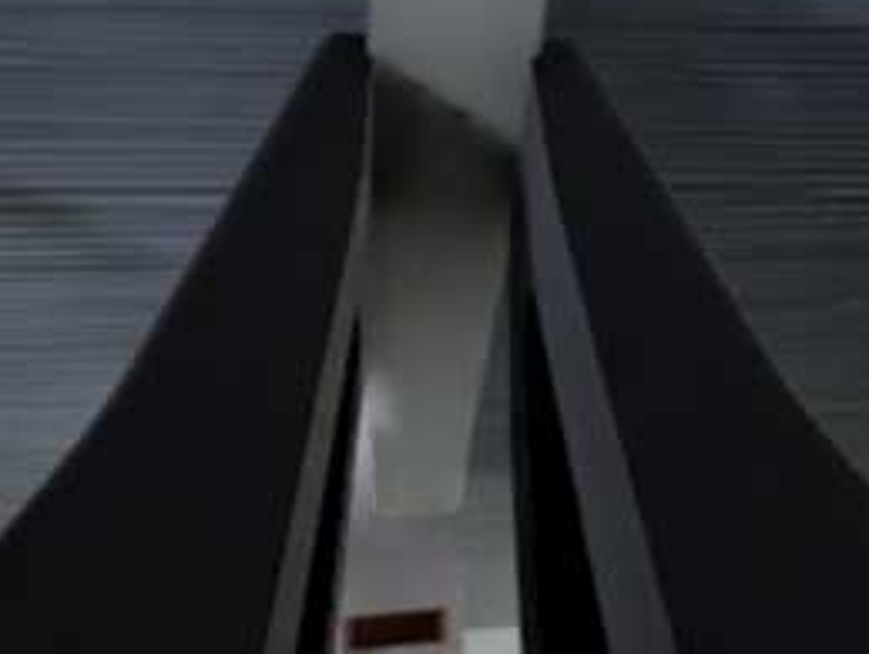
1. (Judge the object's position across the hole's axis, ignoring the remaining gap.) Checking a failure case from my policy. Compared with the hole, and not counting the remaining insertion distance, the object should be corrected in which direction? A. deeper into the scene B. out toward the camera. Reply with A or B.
A
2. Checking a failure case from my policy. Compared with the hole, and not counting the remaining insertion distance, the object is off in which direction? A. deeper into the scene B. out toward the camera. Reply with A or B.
B
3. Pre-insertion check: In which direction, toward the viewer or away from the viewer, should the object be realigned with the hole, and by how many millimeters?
Away from the viewer, 3.6 mm
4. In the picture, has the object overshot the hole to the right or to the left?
It has overshot to the right.
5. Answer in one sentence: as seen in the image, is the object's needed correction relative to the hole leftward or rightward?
Its needed correction is leftward.
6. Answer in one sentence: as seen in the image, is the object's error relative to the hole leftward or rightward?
Its error is rightward.
